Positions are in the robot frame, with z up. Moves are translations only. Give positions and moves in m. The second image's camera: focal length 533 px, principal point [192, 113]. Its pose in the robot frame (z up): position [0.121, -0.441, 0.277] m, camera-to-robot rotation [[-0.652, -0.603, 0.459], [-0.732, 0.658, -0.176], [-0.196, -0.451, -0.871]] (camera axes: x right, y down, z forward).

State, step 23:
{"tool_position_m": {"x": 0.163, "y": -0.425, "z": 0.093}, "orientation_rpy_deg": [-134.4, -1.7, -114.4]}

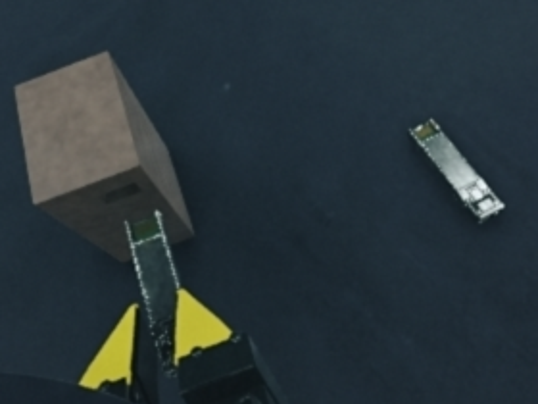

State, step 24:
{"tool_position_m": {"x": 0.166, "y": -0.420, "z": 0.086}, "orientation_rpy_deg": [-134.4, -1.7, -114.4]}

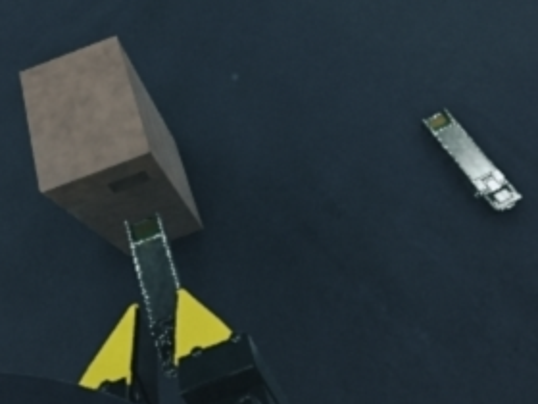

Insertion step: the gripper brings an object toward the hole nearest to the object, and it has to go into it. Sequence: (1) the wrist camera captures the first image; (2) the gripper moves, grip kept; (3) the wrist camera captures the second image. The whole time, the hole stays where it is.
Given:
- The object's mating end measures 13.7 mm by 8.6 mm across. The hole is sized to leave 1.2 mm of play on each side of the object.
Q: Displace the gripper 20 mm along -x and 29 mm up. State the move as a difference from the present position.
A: {"x": -0.020, "y": 0.000, "z": 0.029}

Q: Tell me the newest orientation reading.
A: [-134.4, -1.7, -114.4]

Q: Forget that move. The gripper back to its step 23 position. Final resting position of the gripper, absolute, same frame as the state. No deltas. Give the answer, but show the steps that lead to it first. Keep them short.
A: Now at {"x": 0.166, "y": -0.420, "z": 0.086}
Move by {"x": -0.003, "y": -0.005, "z": 0.007}
x: 0.166 - 0.003 = 0.163
y: -0.420 - 0.005 = -0.425
z: 0.086 + 0.007 = 0.093
Answer: {"x": 0.163, "y": -0.425, "z": 0.093}
